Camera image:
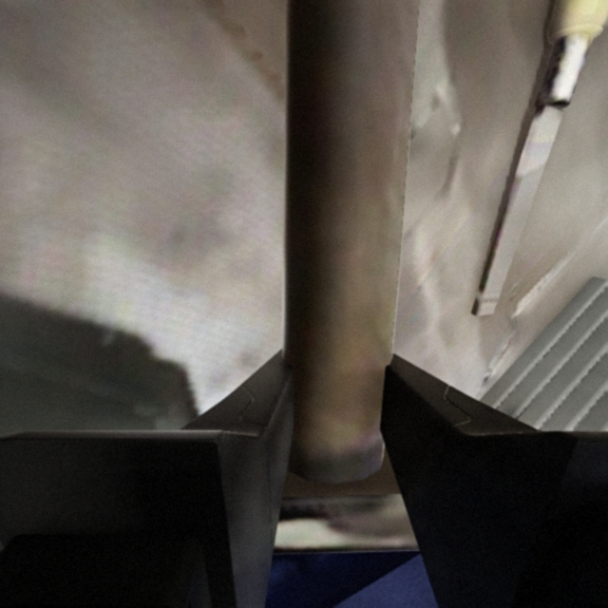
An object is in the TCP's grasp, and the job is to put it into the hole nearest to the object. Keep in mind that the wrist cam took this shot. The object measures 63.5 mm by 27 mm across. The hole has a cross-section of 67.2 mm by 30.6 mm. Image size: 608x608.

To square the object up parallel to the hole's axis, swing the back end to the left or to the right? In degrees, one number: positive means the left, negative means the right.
1
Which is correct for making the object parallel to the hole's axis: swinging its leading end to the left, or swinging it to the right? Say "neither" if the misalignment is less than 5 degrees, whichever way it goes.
neither
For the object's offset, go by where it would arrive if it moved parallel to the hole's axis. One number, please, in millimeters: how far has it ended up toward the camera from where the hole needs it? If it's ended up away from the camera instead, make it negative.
-4 mm
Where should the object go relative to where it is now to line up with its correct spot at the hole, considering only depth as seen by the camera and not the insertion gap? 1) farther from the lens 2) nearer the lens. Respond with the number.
2
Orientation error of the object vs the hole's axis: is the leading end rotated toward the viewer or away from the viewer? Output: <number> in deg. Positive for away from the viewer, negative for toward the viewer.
-1
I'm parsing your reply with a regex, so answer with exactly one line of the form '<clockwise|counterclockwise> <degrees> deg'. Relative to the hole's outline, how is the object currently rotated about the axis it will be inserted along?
clockwise 23 deg
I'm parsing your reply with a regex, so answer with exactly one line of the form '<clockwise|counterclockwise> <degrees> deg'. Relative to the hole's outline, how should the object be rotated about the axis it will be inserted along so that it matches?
counterclockwise 23 deg
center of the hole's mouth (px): (348, 535)
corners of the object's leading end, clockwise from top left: (267, 489), (417, 485), (445, 552), (260, 557)
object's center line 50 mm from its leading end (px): (352, 400)
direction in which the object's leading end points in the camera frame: [0.01, 0.95, 0.32]
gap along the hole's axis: 3 mm
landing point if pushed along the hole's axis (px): (347, 523)
